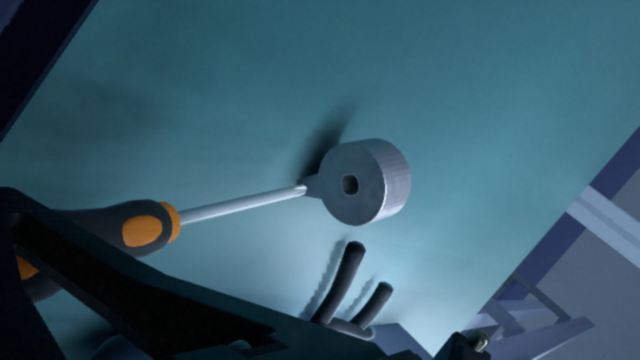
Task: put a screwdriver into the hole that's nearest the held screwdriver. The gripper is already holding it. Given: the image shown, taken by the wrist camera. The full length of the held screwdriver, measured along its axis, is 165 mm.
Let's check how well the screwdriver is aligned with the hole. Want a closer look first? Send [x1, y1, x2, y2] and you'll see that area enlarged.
[240, 130, 410, 300]
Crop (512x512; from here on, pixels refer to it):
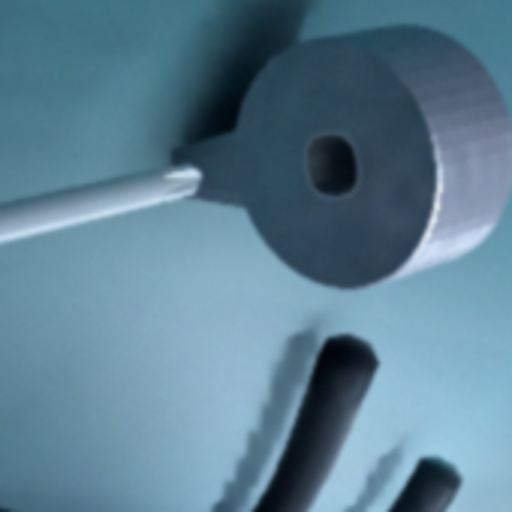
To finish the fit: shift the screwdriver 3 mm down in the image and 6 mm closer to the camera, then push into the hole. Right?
Not yet. Tilt the screwdriver's tail end 11° farther from the camera, pivoting on its leading end. Then make that move, and push it straight in.
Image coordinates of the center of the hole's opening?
[331, 165]
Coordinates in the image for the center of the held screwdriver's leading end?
[197, 176]
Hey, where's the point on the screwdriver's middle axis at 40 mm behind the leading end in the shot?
[17, 218]
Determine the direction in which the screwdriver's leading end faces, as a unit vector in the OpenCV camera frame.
[0.47, -0.10, 0.88]
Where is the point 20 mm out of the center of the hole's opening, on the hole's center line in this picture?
[236, 190]
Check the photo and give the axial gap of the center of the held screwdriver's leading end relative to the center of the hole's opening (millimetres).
19 mm
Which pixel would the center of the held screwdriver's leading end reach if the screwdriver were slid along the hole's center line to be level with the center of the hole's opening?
[289, 153]
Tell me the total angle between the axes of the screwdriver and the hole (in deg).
11°
